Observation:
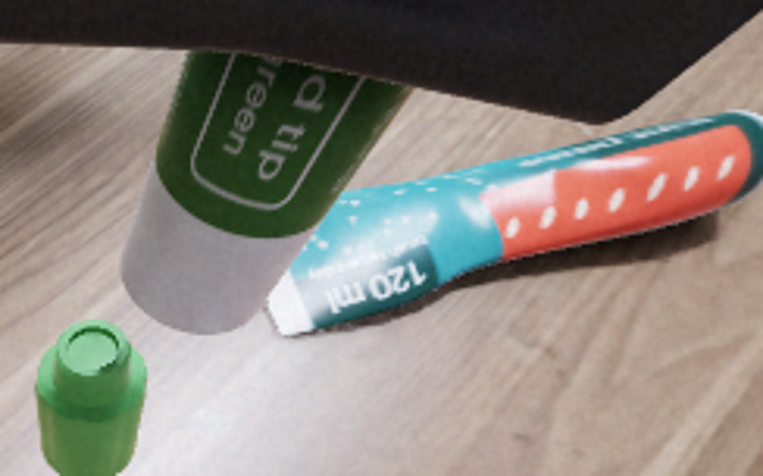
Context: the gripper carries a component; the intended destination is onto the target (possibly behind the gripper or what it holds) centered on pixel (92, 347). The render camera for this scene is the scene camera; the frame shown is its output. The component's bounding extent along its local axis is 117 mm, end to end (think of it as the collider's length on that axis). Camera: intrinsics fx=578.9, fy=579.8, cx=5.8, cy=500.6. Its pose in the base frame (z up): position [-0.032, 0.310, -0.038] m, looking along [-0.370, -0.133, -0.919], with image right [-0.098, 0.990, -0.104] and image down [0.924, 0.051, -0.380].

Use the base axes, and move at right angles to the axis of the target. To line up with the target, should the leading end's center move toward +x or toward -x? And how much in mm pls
+x, 0.6 mm
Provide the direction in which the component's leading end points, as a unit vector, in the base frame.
[0.01, -0.17, -0.98]
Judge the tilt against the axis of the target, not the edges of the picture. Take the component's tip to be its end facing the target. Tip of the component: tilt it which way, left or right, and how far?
10° to the right
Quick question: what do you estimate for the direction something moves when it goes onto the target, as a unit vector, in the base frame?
[0.00, 0.00, -1.00]
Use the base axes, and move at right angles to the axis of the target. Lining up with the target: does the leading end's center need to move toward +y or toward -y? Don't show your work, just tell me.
-y
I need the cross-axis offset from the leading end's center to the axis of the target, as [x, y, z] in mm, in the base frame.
[0.6, -10.9, 0.0]
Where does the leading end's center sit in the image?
(190,278)
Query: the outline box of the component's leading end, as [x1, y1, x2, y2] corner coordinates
[118, 223, 263, 338]
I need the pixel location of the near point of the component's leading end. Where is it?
(184,336)
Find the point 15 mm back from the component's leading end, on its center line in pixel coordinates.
(249,159)
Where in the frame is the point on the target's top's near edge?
(86,379)
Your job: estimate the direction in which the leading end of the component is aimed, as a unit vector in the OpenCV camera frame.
[-0.07, 0.38, 0.92]
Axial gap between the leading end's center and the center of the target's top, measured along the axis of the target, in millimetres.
12.5 mm
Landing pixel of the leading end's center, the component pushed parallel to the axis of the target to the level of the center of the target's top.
(173,345)
